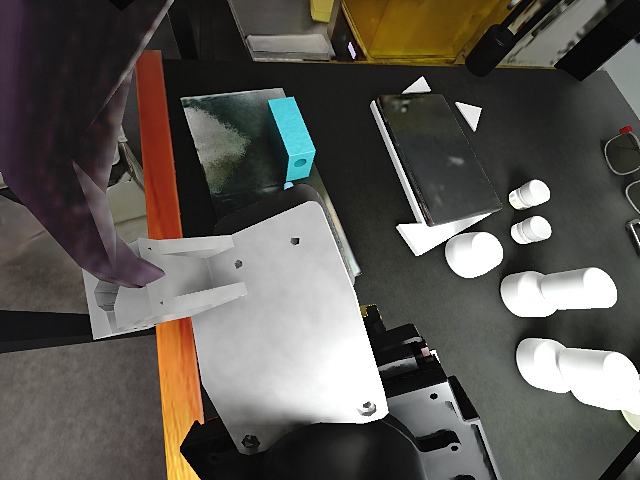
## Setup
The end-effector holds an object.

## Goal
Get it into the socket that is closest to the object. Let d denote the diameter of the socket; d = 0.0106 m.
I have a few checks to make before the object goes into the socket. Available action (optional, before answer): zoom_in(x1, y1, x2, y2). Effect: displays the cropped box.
zoom_in(250, 120, 350, 220)
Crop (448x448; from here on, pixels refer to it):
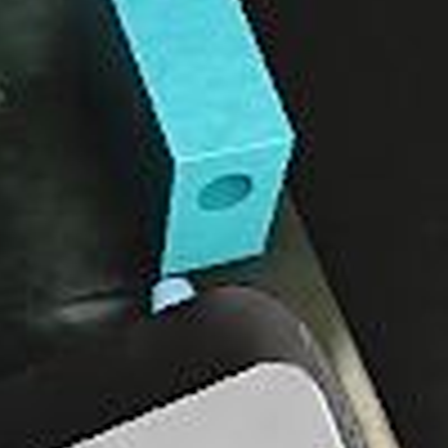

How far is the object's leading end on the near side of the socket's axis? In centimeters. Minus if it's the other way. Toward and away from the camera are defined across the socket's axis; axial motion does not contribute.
-0.79

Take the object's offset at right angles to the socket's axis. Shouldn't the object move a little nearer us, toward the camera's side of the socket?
Yes

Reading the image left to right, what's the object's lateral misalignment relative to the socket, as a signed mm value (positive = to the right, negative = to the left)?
-15.2 mm

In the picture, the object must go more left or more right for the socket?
More right

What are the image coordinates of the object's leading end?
(168, 288)

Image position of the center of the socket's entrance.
(224, 192)

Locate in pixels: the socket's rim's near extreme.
(220, 176)

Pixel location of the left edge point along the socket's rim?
(196, 203)

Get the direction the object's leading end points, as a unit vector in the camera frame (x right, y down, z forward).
[-0.35, -0.92, 0.19]

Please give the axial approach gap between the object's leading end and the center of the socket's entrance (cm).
0.92 cm

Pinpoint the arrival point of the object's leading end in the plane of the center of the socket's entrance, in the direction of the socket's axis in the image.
(152, 244)
